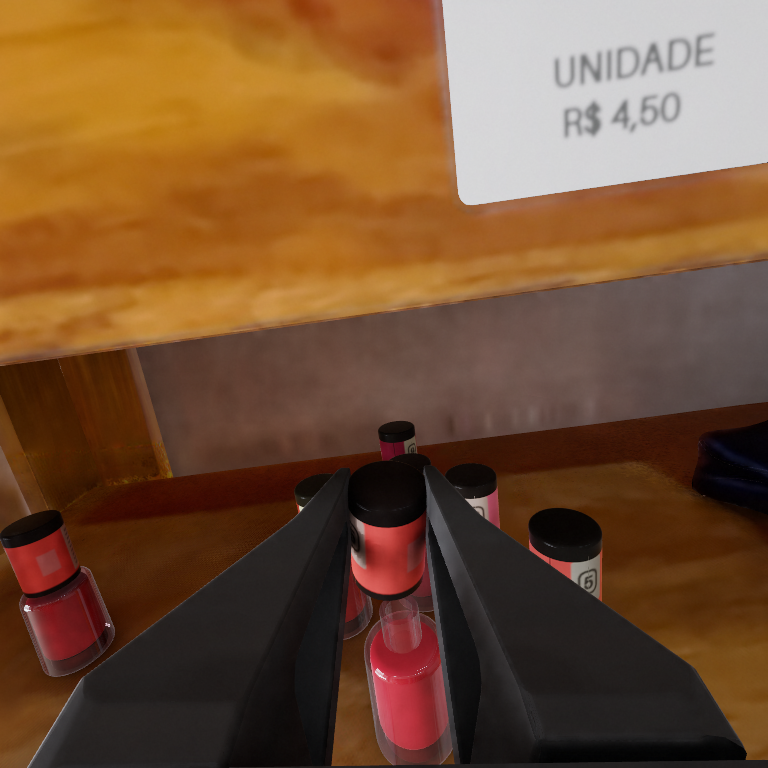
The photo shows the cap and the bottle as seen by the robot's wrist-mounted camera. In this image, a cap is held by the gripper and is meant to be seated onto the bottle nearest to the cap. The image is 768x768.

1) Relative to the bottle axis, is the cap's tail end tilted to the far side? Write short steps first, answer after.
If it were straight, the cap would be seen about 51° from end-on
It's seen about 41° from end-on
Its tail end leans 51 - 41 = 10° to the near side, so its bottom points to the far side
=> no
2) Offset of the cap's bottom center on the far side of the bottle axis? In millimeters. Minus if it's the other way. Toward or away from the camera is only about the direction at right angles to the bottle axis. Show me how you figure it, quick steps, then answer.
Bottom at (388, 568), bottle at (398, 608)
Gap along the axis ≈ 21.9 mm
Pushed straight on, it lands at (397, 627)
Its miss has a component of 18.6 px to the near side
Scale that way ≈ 2.5 px/mm
Offset = 18.6 / 2.5 = 7.4 mm
=> -7.4
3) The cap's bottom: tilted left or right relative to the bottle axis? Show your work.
Bottom at (388, 568)
30 mm back along its center line: (387, 487)
If it were straight, that would be at (374, 478)
The difference has a component of 11.2 px right
At about 3.63 px/mm, that's 11.2 / 3.63 = 3.1 mm
Its tail end leans asin(3.1 / 30) = 6° that way, so its bottom points left
=> left
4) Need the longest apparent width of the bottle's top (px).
40 px
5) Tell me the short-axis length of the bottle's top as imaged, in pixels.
31 px
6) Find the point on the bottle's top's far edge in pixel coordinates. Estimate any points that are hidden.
(396, 593)
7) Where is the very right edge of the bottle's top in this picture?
(418, 604)
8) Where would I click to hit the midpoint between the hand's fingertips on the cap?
(387, 484)
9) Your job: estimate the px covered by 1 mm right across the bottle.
3.0
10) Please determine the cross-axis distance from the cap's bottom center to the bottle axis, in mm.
7.6 mm
